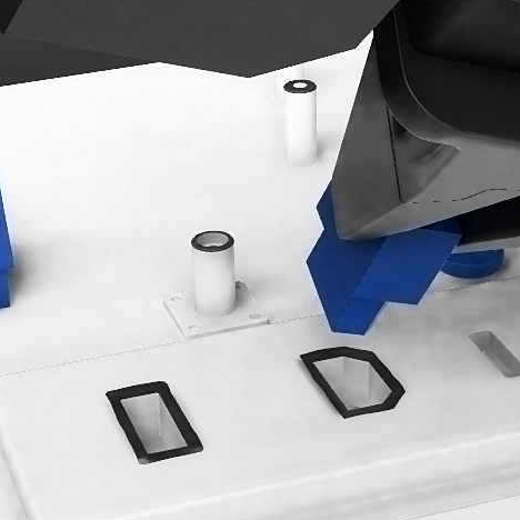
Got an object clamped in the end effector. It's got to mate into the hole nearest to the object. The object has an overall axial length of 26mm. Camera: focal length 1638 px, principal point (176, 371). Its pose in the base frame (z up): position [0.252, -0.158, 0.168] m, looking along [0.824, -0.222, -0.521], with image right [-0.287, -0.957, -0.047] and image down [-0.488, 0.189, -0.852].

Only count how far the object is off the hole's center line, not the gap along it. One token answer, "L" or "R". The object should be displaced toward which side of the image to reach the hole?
R
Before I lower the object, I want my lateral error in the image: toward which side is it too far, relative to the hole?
The left.
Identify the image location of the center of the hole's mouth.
(354, 378)
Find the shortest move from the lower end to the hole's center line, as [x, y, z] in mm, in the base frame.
[6.9, -5.7, 0.0]
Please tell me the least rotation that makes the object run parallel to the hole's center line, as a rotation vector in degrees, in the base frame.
[-19, 19, 0]
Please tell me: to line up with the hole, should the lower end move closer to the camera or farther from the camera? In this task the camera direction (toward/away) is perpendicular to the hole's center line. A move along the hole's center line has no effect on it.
farther
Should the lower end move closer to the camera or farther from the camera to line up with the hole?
farther
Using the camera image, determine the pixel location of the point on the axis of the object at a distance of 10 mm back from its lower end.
(365, 255)
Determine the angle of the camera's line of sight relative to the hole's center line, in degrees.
58
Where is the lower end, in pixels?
(340, 298)
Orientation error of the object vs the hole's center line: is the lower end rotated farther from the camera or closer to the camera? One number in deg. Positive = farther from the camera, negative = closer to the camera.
11
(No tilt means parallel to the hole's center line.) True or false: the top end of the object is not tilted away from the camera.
True
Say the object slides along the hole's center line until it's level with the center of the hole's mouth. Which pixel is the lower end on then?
(339, 404)
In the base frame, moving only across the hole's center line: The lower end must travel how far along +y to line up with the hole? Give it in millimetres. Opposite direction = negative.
-6
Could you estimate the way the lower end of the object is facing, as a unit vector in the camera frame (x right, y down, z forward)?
[-0.35, 0.66, 0.66]
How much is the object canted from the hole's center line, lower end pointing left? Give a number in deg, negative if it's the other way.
24
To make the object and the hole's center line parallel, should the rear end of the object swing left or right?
left
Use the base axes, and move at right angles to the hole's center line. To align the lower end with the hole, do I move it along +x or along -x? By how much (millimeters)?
7 mm +x
